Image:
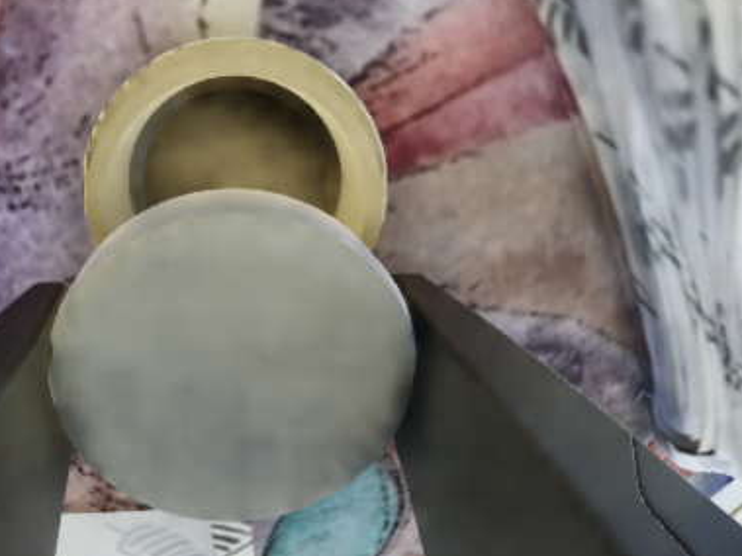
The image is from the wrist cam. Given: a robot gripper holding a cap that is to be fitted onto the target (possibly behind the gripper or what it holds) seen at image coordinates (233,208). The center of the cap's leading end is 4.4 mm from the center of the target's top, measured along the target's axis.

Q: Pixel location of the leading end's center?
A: (231, 357)
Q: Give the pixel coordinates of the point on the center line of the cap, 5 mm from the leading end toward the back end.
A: (233, 381)
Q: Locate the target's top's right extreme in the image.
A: (383, 215)
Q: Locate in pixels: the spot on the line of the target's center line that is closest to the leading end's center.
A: (233, 219)
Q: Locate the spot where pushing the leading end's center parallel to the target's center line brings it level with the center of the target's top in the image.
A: (232, 339)
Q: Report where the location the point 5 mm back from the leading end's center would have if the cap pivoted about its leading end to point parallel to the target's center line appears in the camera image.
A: (231, 381)
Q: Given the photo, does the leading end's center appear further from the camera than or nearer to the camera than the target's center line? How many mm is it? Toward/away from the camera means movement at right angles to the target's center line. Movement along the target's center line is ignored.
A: 16 mm further
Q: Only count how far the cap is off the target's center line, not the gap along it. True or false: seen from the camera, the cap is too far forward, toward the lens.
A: False
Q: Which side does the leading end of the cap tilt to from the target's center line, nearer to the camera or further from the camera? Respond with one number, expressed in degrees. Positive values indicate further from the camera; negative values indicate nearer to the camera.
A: 0.5
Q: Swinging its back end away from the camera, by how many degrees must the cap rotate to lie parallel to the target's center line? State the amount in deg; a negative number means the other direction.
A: 0.5
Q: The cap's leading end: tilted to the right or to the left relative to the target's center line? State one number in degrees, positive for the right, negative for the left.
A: -2.9
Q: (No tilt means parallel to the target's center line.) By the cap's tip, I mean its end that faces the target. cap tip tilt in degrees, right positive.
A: -2.9
